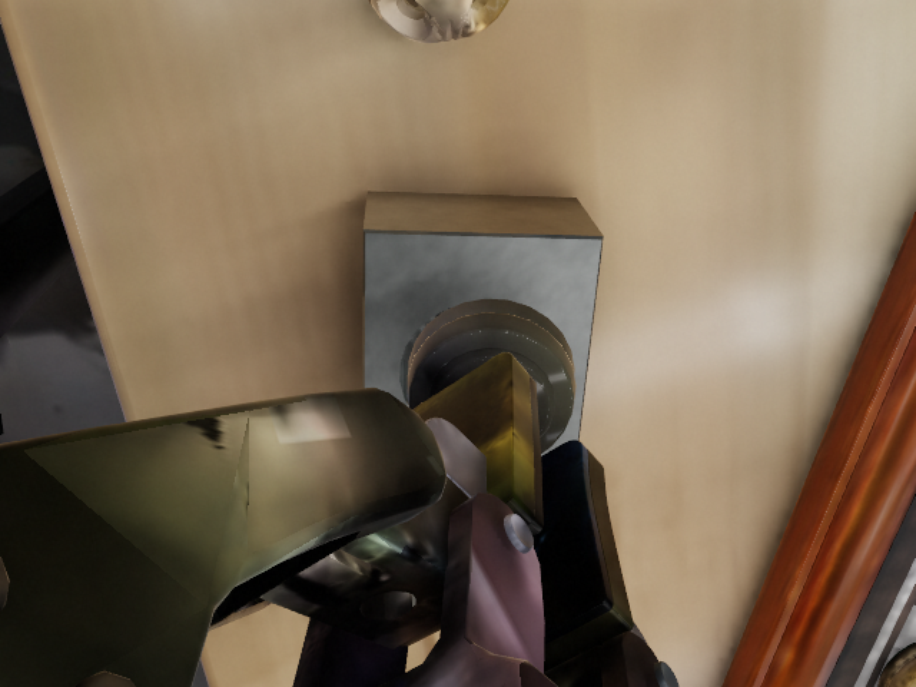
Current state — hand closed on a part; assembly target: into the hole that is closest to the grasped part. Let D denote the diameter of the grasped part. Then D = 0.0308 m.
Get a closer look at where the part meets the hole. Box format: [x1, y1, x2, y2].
[280, 60, 740, 520]
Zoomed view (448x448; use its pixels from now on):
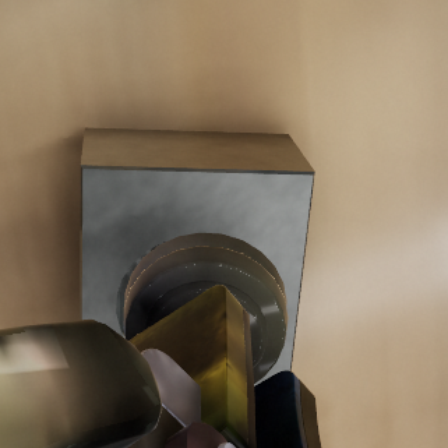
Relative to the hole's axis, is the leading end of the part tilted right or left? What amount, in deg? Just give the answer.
6° right
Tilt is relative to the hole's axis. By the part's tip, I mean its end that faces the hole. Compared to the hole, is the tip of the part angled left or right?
Right.
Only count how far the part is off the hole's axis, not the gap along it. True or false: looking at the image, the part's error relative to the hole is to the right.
True
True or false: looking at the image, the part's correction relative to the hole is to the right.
False
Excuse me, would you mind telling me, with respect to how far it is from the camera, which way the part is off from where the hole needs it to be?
Too near the camera
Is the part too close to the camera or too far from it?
Too close
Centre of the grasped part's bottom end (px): (205, 306)
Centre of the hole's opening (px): (190, 306)
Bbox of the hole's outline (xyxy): [116, 237, 263, 369]
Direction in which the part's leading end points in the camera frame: [0.03, -0.47, 0.88]
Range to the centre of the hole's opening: 19.2 cm
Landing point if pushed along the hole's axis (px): (194, 258)
